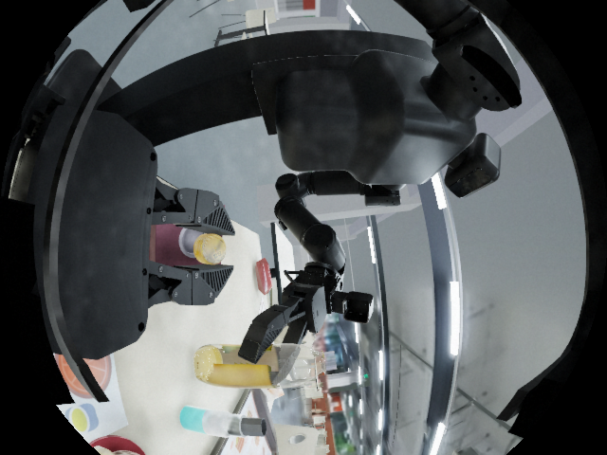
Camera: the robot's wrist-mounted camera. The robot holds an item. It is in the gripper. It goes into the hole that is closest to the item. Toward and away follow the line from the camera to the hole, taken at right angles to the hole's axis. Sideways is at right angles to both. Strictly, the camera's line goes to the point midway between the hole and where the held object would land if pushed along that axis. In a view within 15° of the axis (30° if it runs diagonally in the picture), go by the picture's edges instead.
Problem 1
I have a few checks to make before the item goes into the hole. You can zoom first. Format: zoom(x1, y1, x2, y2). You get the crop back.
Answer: zoom(150, 200, 250, 300)
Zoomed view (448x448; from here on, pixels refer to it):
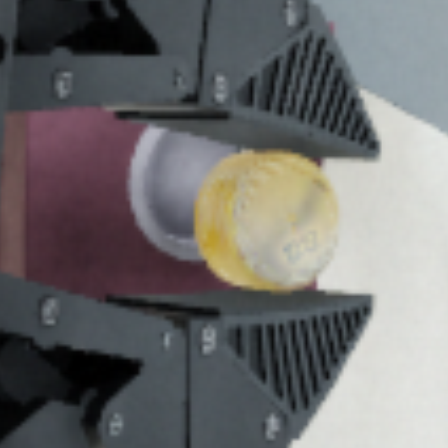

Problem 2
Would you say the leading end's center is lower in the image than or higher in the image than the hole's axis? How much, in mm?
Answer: lower, 4.3 mm

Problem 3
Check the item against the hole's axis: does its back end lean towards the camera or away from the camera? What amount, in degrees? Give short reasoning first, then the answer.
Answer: Leading end at (250, 219)
10 mm back along its center line: (273, 221)
If it were straight, that would be at (270, 227)
The difference has a component of 0.8 px away from the camera
At about 3.83 px/mm, that's 0.8 / 3.83 = 0.2 mm
Its back end leans asin(0.2 / 10) = 1° that way, so its leading end points towards the camera
Answer: away, 1 degree

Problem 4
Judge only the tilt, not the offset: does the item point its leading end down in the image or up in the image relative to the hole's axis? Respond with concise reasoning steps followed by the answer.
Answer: Leading end at (250, 219)
10 mm back along its center line: (273, 221)
If it were straight, that would be at (270, 227)
The difference has a component of 7.5 px up in the image
At about 4.53 px/mm, that's 7.5 / 4.53 = 1.7 mm
Its back end leans asin(1.7 / 10) = 10° that way, so its leading end points down in the image
Answer: down
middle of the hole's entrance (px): (203, 180)
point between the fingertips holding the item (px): (322, 224)
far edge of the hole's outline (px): (255, 202)
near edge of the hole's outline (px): (148, 156)
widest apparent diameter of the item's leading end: 135 px
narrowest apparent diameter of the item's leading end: 110 px
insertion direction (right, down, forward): [-0.80, -0.11, 0.59]
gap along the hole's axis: 24.2 mm
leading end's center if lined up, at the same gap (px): (245, 196)
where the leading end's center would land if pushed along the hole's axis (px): (208, 201)
